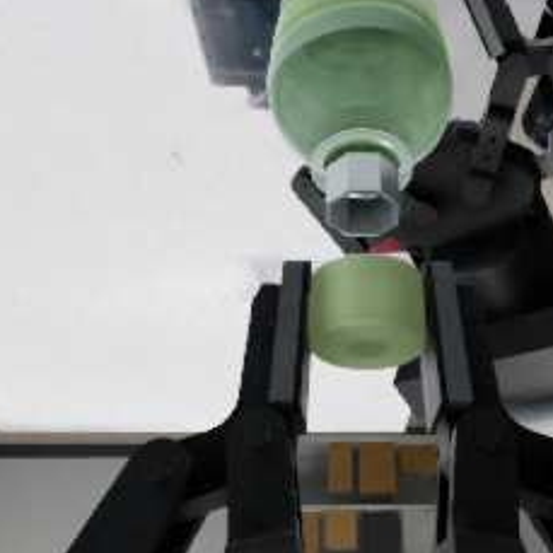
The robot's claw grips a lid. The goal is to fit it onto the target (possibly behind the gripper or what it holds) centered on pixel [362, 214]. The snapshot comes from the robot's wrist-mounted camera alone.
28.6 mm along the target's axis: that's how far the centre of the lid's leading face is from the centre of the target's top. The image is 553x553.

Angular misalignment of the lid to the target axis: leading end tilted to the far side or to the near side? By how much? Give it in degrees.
0 deg
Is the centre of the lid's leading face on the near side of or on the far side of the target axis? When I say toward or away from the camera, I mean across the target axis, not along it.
near side
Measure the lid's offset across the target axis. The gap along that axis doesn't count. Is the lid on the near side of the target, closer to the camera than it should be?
Yes
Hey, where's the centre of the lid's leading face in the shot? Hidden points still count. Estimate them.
(366, 284)
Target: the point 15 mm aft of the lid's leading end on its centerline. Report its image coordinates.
(367, 338)
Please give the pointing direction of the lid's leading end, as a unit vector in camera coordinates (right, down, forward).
[0.00, -0.82, 0.57]
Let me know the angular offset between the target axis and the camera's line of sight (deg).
51 deg
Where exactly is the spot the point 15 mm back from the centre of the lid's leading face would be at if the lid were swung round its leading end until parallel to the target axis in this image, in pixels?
(367, 337)
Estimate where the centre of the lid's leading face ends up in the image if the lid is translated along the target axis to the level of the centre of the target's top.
(364, 200)
